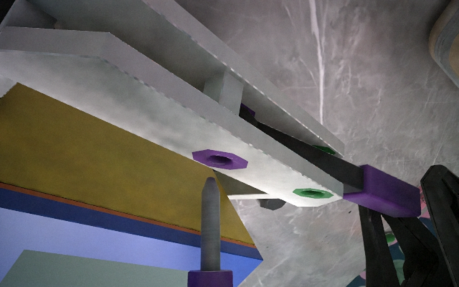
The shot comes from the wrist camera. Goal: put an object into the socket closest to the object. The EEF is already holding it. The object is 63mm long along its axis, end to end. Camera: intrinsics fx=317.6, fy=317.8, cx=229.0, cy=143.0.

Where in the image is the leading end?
[210, 177]
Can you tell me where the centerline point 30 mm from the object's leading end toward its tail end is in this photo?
[210, 277]
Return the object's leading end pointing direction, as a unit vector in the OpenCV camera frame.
[-0.02, -0.95, 0.32]
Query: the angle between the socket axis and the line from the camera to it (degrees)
73°
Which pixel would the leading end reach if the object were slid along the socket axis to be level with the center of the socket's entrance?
[212, 166]
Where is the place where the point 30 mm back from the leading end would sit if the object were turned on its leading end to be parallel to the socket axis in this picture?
[192, 276]
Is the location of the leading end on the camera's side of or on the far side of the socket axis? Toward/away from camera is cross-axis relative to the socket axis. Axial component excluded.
far side
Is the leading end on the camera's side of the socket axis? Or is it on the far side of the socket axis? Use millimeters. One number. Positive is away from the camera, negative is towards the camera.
8
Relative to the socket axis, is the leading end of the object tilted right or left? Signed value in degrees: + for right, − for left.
-10
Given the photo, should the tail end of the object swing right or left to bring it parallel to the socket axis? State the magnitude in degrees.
left, 10°
